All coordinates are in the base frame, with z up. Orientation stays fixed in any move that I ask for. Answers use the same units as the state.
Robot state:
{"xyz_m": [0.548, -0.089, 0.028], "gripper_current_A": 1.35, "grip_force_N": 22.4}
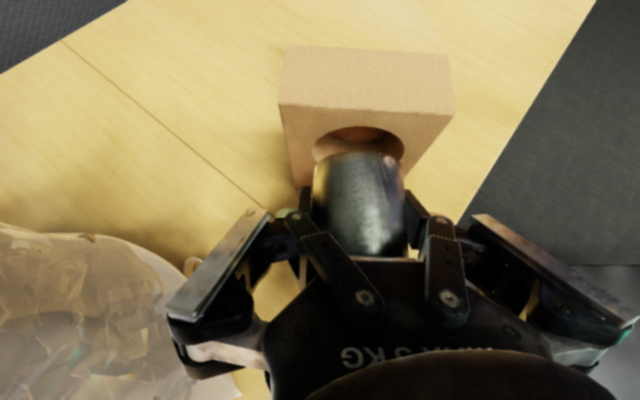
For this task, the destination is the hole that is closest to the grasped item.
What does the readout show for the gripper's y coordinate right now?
-0.089
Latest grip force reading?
22.4 N
